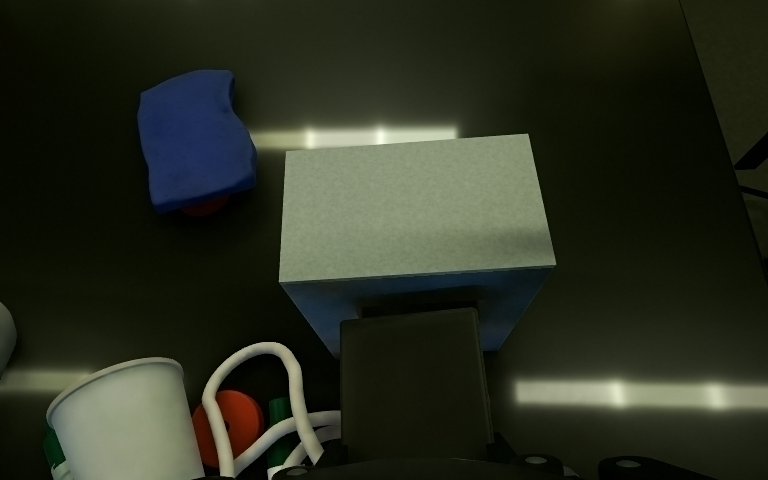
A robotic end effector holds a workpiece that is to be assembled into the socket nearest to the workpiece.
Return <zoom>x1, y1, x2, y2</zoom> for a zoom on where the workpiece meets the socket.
<zoom>240, 190, 530, 480</zoom>
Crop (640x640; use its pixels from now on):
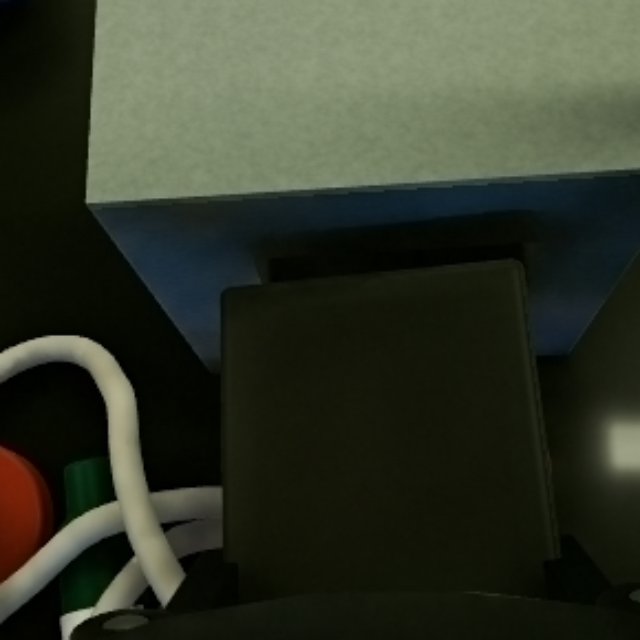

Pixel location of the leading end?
x=378, y=290

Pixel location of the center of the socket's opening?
x=398, y=274

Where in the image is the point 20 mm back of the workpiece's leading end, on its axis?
x=387, y=417

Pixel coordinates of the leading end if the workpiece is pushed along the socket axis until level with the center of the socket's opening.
x=375, y=243

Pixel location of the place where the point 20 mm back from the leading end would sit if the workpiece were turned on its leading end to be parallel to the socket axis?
x=387, y=416

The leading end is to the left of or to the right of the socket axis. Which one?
Left

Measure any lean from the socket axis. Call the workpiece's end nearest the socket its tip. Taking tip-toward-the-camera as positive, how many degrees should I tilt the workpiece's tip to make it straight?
-1.9 degrees

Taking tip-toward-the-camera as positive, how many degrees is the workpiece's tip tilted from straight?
1.9 degrees

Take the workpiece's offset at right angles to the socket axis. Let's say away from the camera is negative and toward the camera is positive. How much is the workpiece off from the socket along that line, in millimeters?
+18.8 mm

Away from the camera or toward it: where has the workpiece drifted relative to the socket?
Toward it

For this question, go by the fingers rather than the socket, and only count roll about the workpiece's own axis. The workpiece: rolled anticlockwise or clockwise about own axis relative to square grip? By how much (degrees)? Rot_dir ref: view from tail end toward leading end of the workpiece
7.3° anticlockwise

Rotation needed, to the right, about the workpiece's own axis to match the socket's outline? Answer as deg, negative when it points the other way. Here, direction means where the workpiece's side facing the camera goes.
8.0
